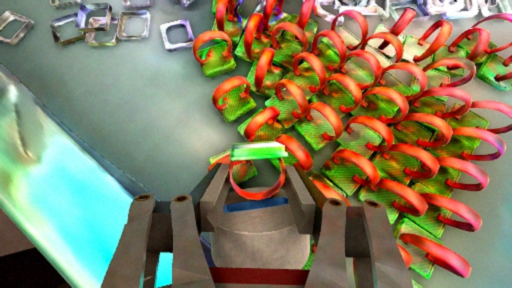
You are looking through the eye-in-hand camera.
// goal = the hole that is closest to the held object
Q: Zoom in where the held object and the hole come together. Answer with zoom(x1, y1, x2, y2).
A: zoom(180, 100, 300, 220)
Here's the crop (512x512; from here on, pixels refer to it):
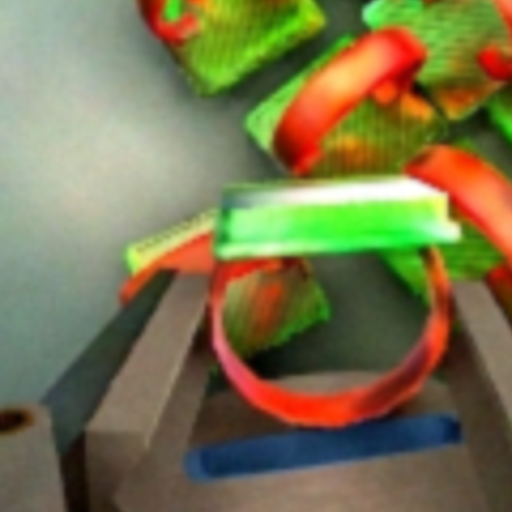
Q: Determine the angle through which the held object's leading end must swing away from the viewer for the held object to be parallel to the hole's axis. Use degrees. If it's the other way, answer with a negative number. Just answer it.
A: -1
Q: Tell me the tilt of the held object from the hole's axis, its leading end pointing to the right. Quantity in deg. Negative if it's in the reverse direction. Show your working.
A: Leading end at (334, 419)
30 mm back along its center line: (327, 277)
If it were straight, that would be at (328, 276)
The difference has a component of 0.4 px to the left
At about 4.96 px/mm, that's 0.4 / 4.96 = 0.1 mm
Its back end leans asin(0.1 / 30) = 0° that way
Final answer: 0
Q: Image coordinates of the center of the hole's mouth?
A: (335, 443)
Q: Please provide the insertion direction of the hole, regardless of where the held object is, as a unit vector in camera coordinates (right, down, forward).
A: [0.04, 0.99, 0.11]
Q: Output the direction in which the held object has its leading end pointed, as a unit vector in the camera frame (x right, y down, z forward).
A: [0.05, 0.99, 0.12]
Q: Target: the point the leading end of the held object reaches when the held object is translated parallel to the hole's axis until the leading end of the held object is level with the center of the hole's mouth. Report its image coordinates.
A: (335, 430)
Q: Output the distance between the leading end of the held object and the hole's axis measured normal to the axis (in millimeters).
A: 6.3 mm
